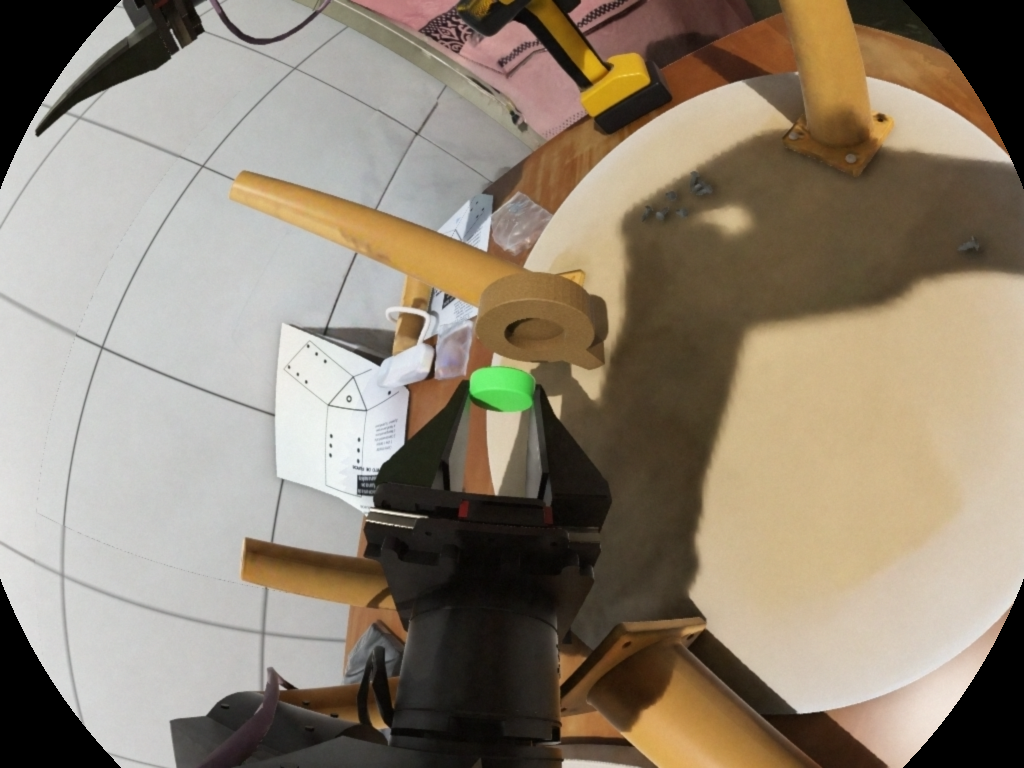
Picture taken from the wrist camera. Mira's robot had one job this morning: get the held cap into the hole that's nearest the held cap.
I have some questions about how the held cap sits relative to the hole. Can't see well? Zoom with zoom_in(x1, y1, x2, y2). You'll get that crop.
zoom_in(400, 240, 610, 450)
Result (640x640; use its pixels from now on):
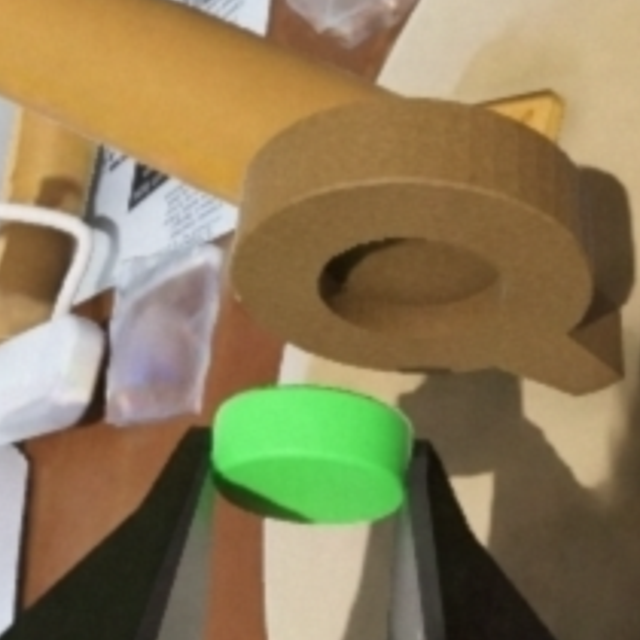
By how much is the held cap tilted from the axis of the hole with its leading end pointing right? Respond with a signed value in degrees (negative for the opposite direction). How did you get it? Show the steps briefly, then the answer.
Leading end at (313, 428)
10 mm back along its center line: (309, 484)
If it were straight, that would be at (309, 483)
The difference has a component of 0.2 px right
At about 6.09 px/mm, that's 0.2 / 6.09 = 0.0 mm
Its rear end leans asin(0.0 / 10) = 0° that way
So: 0
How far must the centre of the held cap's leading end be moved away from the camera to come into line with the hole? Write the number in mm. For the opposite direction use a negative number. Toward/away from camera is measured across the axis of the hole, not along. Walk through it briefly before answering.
Leading end at (313, 428), hole at (411, 291)
Gap along the axis ≈ 31.0 mm
Pushed straight in, it lands at (327, 271)
Its miss has a component of 13.6 px toward the camera
Scale that way ≈ 2.92 px/mm
Offset = 13.6 / 2.92 = 4.7 mm
So: 4.7
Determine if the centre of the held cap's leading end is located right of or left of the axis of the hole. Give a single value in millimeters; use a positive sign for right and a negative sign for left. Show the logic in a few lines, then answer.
Leading end at (313, 428), hole at (411, 291)
Gap along the axis ≈ 31.0 mm
Pushed straight in, it lands at (327, 271)
Its miss has a component of 84.9 px left
Scale that way ≈ 5.52 px/mm
Offset = 84.9 / 5.52 = 15.4 mm
So: -15.4
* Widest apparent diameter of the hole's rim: 188 px
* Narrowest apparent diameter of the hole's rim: 99 px
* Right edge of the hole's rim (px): (504, 298)
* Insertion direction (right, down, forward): [0.07, -0.91, 0.41]
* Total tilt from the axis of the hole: 1 deg
